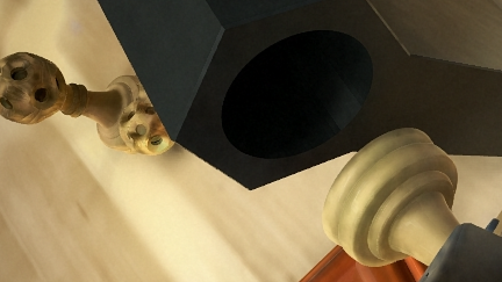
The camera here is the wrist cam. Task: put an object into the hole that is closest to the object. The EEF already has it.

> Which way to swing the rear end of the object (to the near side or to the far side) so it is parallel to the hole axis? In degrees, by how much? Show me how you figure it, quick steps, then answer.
If it were straight, the object would be seen about 57° from end-on
It's seen about 57° from end-on
Its rear end leans 57 - 57 = 0°
Answer: 0°
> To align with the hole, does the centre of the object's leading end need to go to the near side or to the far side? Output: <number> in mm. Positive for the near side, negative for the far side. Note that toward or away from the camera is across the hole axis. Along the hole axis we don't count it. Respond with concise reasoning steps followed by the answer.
Leading end at [378, 186], hole at [300, 98]
Gap along the axis ≈ 14.7 mm
Pushed straight in, it lands at [345, 139]
Its miss has a component of 59.1 px to the far side
Scale that way ≈ 3.14 px/mm
Offset = 59.1 / 3.14 = 18.8 mm
Answer: 18.8
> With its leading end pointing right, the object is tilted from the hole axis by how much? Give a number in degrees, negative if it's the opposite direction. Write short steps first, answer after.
Leading end at [378, 186]
10 mm back along its center line: [410, 215]
If it were straight, that would be at [402, 222]
The difference has a component of 10.0 px right
At about 5.08 px/mm, that's 10.0 / 5.08 = 2.0 mm
Its rear end leans asin(2.0 / 10) = 12° that way, so its leading end points left
Answer: -12
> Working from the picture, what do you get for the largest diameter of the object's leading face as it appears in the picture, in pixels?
142 px
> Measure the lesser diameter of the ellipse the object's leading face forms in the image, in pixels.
77 px
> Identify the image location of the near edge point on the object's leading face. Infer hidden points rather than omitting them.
[354, 151]
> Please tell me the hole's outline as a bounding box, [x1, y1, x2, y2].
[221, 30, 372, 158]
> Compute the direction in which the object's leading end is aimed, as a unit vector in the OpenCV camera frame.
[-0.66, -0.57, 0.49]
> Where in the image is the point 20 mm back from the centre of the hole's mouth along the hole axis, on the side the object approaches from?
[348, 168]
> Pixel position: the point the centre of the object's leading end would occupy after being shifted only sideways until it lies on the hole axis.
[334, 149]
